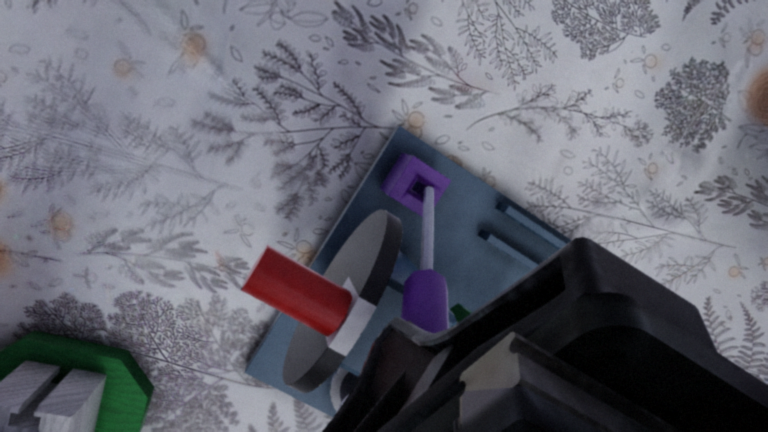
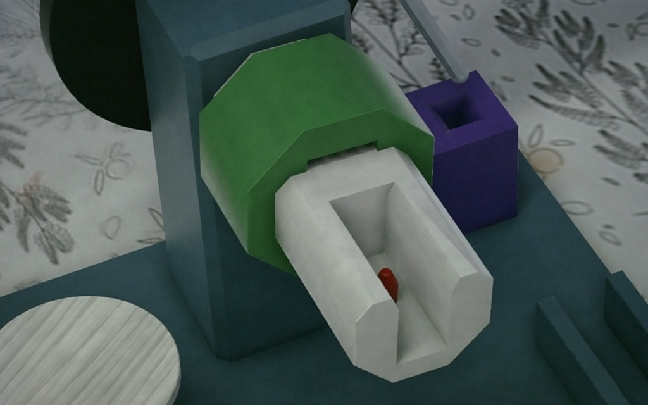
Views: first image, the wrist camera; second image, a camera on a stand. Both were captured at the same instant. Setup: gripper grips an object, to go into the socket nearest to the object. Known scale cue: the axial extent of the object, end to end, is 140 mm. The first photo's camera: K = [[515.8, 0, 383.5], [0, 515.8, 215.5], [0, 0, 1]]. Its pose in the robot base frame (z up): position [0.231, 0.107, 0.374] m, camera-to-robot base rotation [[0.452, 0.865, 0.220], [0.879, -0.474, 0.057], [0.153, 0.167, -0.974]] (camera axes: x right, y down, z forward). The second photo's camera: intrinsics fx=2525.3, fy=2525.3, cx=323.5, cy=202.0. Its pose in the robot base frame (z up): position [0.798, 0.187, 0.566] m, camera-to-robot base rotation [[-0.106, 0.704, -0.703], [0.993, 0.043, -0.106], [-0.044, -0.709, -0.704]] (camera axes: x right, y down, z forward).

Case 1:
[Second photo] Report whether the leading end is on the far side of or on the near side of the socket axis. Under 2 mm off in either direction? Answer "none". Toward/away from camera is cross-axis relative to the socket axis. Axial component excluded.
none
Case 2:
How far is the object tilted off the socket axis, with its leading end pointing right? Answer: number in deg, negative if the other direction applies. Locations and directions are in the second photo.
21.9
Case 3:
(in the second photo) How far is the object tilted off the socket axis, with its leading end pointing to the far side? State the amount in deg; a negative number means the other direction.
10.4
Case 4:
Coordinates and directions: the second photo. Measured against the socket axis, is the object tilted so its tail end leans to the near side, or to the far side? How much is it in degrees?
10.4 degrees to the near side
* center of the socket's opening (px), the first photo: (420, 188)
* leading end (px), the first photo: (429, 189)
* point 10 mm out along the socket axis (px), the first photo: (424, 190)
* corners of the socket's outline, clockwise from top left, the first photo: (417, 174), (433, 184), (423, 201), (406, 191)
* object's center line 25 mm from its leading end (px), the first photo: (428, 211)
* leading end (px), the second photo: (462, 78)
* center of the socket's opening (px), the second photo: (455, 111)
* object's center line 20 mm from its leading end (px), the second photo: (434, 36)
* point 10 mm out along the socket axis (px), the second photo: (454, 84)
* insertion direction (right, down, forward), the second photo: [0.04, 0.71, 0.70]
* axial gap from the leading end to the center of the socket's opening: 12.3 mm
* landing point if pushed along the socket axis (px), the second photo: (462, 112)
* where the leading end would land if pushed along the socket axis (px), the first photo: (423, 186)
